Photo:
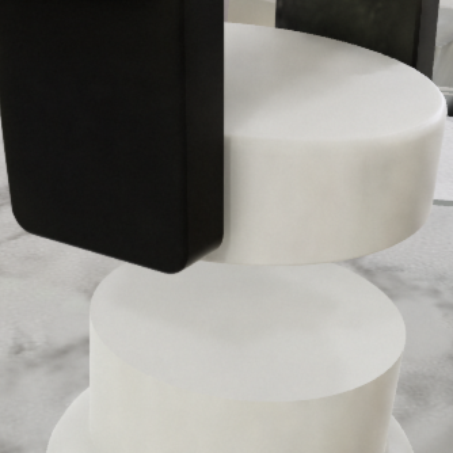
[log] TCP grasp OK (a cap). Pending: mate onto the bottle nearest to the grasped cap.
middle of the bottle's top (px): [252, 311]
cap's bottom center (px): [242, 181]
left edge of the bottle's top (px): [91, 296]
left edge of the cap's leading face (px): [45, 161]
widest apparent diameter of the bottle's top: 317 px
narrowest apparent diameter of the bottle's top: 154 px
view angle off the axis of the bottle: 61°
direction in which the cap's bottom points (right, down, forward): [-0.13, 0.86, 0.49]
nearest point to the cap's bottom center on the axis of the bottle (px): [264, 188]
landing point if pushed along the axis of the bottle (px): [231, 302]
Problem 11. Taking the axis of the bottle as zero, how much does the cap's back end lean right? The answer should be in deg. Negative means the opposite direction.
0
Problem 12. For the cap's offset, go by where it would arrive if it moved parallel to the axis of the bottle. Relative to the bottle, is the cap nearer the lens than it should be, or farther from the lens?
Farther
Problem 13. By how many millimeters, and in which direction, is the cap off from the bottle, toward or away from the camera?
2 mm away from the camera
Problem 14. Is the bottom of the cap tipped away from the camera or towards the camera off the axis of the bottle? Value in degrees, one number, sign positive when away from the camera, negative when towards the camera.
0
